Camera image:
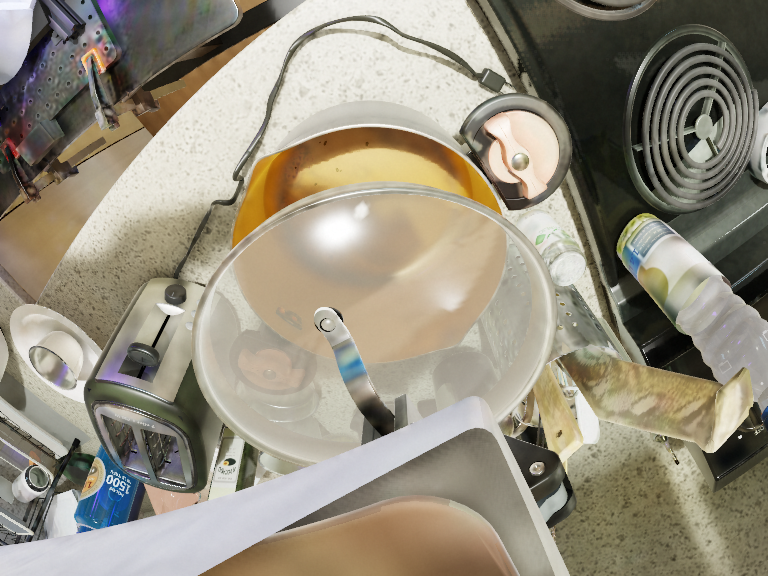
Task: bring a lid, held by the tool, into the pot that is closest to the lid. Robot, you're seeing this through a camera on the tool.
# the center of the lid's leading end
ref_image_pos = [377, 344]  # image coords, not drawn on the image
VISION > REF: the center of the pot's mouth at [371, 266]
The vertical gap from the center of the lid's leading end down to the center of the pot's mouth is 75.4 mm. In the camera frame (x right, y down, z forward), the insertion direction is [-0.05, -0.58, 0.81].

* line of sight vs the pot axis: 33°
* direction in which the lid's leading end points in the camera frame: [-0.15, -0.54, 0.83]
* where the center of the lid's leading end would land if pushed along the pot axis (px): [373, 278]
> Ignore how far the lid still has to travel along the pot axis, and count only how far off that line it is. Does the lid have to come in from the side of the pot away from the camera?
Yes
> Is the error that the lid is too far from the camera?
Yes
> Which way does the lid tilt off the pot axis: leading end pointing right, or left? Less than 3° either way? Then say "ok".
left
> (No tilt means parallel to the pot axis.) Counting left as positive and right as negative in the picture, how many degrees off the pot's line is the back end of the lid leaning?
-6°
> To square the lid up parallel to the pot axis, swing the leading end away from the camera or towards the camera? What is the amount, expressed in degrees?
towards, 3°
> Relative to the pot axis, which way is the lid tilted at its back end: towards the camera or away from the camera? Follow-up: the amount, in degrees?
towards, 3°
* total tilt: 6°
